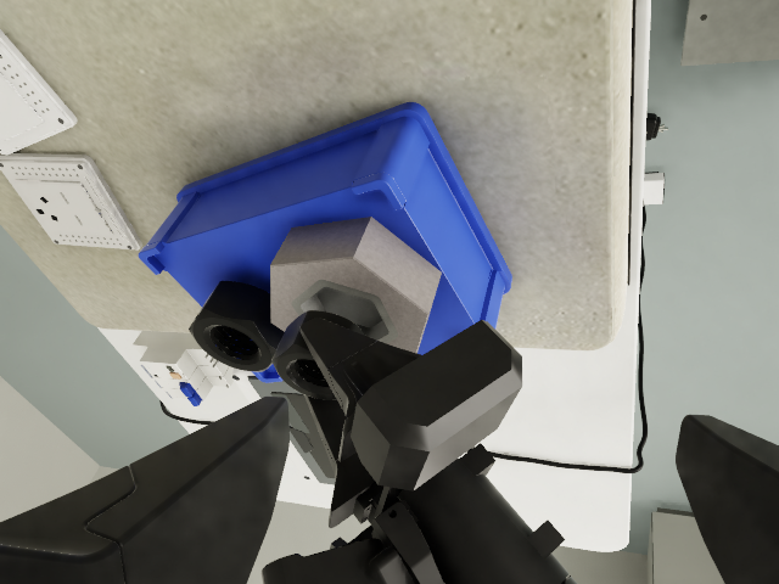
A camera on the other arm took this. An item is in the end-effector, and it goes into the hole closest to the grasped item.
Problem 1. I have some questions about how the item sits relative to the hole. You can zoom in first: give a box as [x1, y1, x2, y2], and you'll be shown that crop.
[250, 250, 420, 420]
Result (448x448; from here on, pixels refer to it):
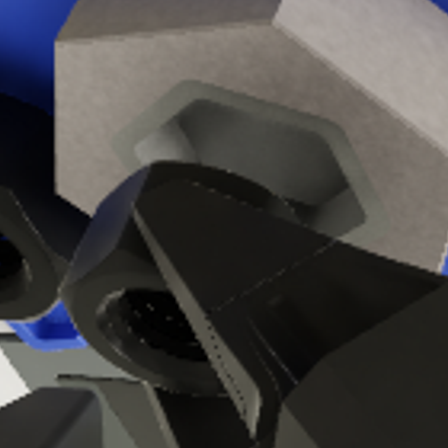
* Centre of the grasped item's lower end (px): (213, 228)
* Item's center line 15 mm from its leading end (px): (189, 287)
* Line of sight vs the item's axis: 56°

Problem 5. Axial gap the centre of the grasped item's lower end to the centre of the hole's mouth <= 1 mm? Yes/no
No
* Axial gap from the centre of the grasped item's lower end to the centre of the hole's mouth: 14 mm
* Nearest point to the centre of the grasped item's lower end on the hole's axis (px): (228, 235)
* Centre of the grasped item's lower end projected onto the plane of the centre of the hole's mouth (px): (235, 177)

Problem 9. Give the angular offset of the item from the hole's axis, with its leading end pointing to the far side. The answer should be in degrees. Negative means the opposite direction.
0

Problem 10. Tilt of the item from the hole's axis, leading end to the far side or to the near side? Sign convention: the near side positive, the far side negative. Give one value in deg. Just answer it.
0

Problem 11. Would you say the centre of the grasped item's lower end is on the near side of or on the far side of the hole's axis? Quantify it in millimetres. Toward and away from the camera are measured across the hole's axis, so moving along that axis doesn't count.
0 mm

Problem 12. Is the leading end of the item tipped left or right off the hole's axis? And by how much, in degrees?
Left, 1°
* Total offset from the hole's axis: 3 mm
